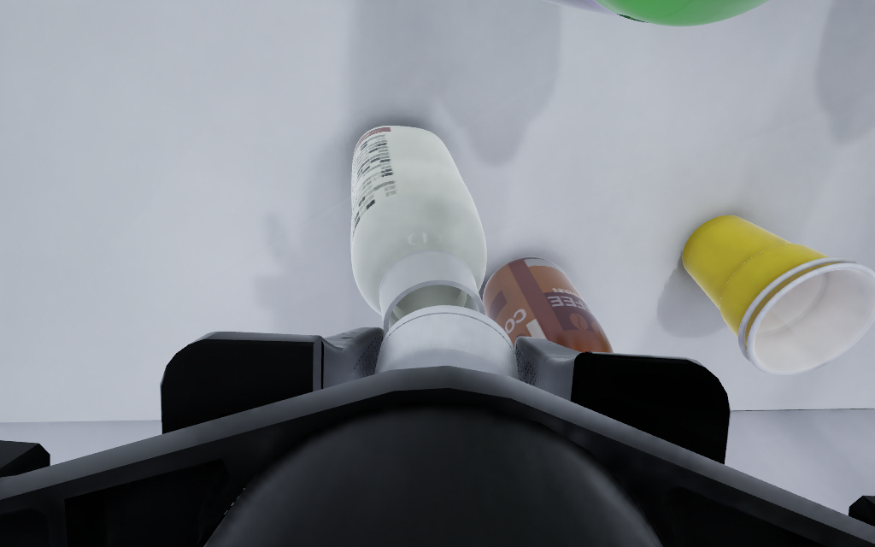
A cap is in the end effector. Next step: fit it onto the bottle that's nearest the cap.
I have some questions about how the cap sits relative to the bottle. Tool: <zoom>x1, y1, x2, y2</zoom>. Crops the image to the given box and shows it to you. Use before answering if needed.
<zoom>300, 250, 540, 490</zoom>
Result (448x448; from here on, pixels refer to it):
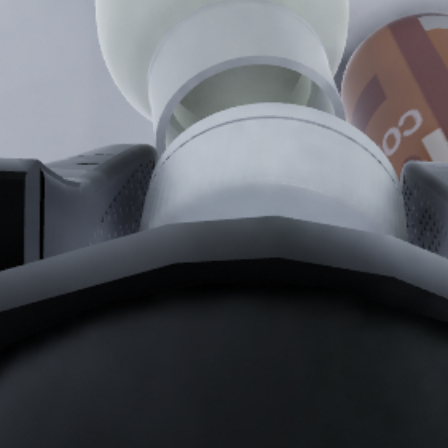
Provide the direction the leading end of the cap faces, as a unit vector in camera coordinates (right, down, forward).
[0.06, -0.46, 0.89]
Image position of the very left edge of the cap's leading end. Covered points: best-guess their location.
(150, 228)
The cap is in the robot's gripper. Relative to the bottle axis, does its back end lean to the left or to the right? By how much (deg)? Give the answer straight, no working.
10.5° left
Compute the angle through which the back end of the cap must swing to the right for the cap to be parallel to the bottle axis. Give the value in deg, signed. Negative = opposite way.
10.5
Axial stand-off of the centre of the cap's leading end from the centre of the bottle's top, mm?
23 mm
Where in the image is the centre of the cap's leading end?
(274, 213)
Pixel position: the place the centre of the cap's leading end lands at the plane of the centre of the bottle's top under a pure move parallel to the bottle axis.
(253, 124)
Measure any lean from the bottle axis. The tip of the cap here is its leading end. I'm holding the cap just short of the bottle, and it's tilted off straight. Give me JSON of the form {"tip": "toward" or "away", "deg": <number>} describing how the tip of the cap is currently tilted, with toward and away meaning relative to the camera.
{"tip": "away", "deg": 6.1}
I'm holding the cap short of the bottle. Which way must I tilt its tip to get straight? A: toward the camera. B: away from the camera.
A
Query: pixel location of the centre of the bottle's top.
(252, 137)
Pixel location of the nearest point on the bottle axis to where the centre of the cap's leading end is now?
(272, 226)
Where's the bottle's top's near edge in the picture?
(233, 57)
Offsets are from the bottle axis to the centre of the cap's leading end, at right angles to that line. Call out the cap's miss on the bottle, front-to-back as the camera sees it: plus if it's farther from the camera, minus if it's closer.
-3 mm
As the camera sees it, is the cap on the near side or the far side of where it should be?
the near side
